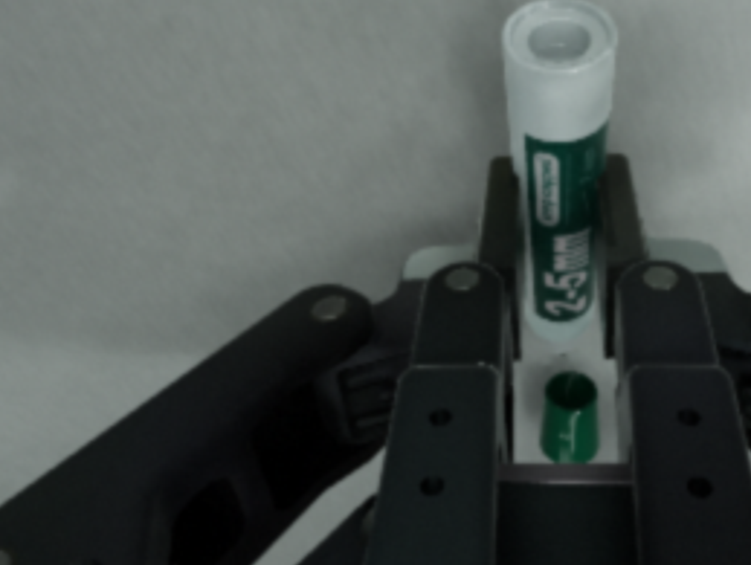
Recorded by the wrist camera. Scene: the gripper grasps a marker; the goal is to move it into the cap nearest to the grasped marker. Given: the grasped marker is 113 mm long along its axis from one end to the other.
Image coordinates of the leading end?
(562, 349)

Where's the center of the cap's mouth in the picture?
(571, 390)

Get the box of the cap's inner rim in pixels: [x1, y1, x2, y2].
[548, 373, 594, 409]

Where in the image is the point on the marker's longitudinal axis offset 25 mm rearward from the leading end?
(562, 305)

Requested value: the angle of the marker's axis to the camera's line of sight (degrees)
25.8

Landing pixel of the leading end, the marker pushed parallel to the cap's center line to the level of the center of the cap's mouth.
(561, 390)

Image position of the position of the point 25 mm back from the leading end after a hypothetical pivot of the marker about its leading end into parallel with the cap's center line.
(564, 280)

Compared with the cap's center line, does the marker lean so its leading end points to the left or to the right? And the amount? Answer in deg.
0.2° right

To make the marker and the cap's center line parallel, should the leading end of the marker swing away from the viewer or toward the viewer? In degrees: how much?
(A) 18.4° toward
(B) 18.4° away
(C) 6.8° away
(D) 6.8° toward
A

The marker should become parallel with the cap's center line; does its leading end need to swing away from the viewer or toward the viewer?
Toward

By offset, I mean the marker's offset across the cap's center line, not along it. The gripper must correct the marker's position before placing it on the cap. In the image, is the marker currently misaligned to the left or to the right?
To the left

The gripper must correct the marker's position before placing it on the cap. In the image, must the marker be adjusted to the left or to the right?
To the right
